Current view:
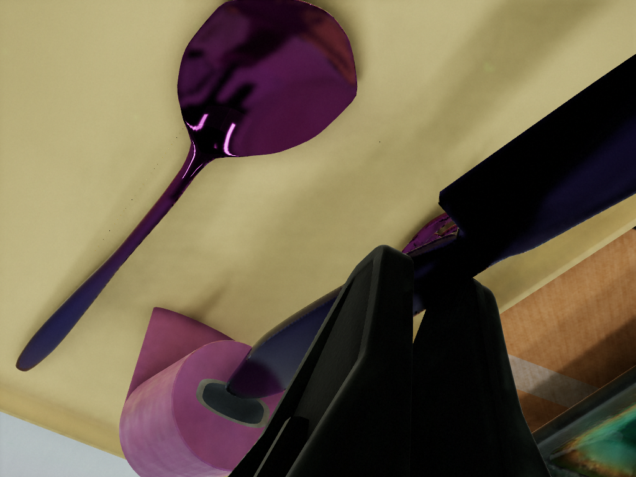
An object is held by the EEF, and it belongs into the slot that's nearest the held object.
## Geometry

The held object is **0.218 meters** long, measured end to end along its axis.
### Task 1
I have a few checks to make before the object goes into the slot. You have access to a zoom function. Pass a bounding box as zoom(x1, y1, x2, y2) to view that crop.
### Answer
zoom(170, 257, 390, 477)
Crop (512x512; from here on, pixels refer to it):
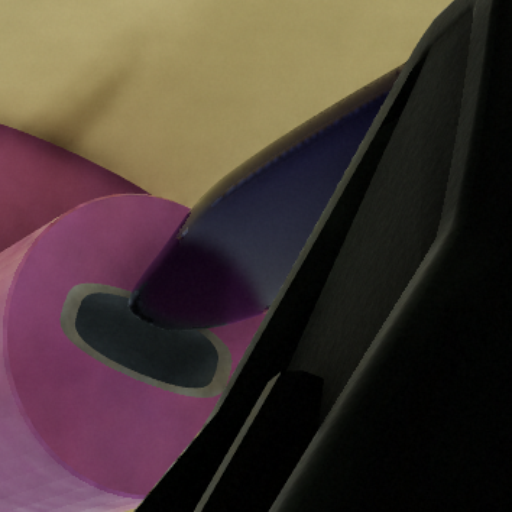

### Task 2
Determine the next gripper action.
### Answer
Swing the object's rear end 3 degrees down in the image and 4 degrees away from the camera, pivoting on its leading end. Shift the object 2.8 mm down in the image and 0.9 mm away from the camera. Then guide it straight in.

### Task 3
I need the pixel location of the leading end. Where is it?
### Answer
(152, 313)

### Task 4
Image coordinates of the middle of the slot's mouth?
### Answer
(148, 340)

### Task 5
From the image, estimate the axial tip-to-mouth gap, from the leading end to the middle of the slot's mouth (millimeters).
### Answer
5.2 mm

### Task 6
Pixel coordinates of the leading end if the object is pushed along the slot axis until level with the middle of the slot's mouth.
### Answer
(133, 322)

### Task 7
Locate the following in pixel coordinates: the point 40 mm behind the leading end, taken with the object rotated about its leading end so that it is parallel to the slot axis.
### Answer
(327, 231)
